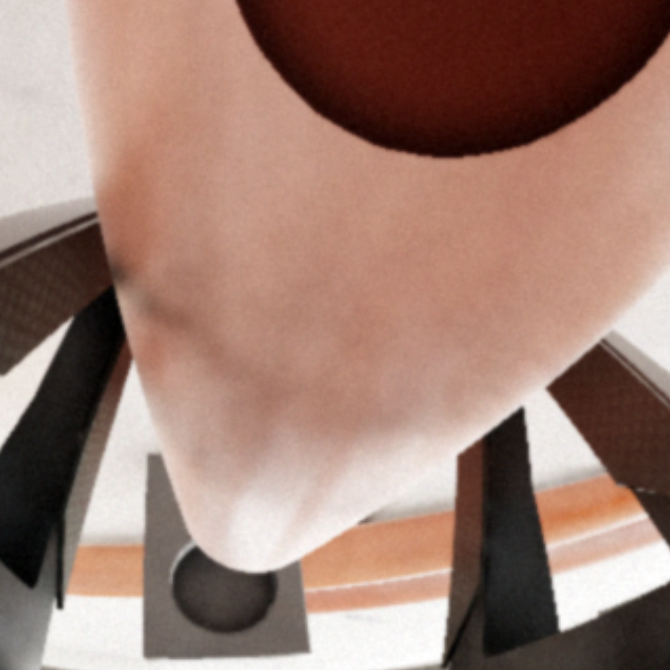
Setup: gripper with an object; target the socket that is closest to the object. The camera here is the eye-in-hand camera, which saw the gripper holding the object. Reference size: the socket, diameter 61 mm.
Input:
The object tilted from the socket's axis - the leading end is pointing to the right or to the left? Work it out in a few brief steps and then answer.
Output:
Leading end at (254, 500)
50 mm back along its center line: (267, 463)
If it were straight, that would be at (275, 437)
The difference has a component of 7.0 px to the left
At about 3.31 px/mm, that's 7.0 / 3.31 = 2.1 mm
Its rear end leans asin(2.1 / 50) = 2° that way, so its leading end points to the right
Answer: Right
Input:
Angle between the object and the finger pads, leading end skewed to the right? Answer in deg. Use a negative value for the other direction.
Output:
0
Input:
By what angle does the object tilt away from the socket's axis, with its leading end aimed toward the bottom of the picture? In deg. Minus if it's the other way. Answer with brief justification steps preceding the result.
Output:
Leading end at (254, 500)
50 mm back along its center line: (267, 463)
If it were straight, that would be at (275, 437)
The difference has a component of 25.9 px toward the bottom of the picture
At about 2.9 px/mm, that's 25.9 / 2.9 = 8.9 mm
Its rear end leans asin(8.9 / 50) = 10° that way, so its leading end points toward the top of the picture
Answer: -10
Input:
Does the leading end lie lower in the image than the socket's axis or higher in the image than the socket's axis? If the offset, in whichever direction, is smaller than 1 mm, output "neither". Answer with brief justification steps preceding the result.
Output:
Leading end at (254, 500), socket at (224, 581)
Gap along the axis ≈ 99.0 mm
Pushed straight in, it lands at (233, 564)
Its miss has a component of 17.7 px toward the top of the picture
Scale that way ≈ 1.65 px/mm
Offset = 17.7 / 1.65 = 10.7 mm
Answer: Higher
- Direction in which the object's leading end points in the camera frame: [-0.13, 0.50, 0.86]
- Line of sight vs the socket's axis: 13°
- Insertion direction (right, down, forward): [-0.17, 0.64, 0.75]
